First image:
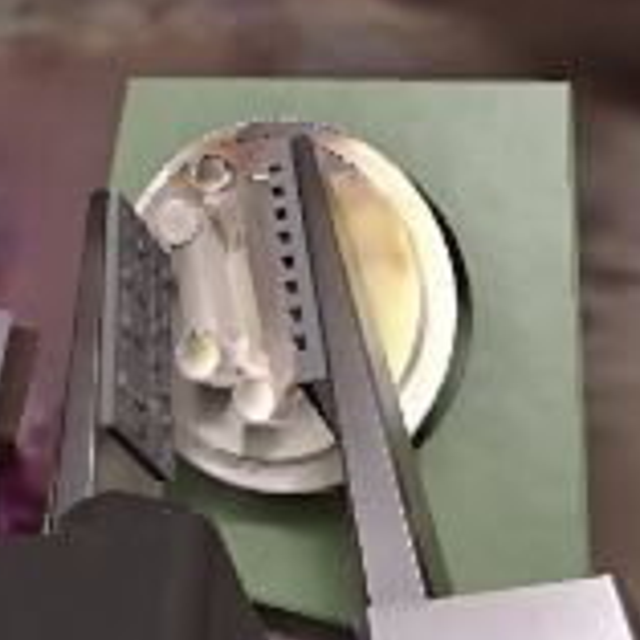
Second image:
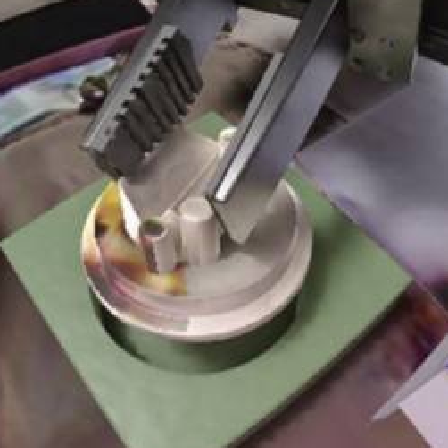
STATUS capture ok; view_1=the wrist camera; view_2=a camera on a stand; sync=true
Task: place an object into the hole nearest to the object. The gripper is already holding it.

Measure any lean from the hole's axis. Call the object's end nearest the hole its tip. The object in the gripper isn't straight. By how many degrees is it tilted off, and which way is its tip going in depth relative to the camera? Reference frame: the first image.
4°, tip away from the camera
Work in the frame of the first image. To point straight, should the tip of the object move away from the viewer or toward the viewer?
toward
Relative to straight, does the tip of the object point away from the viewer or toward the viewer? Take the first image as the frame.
away
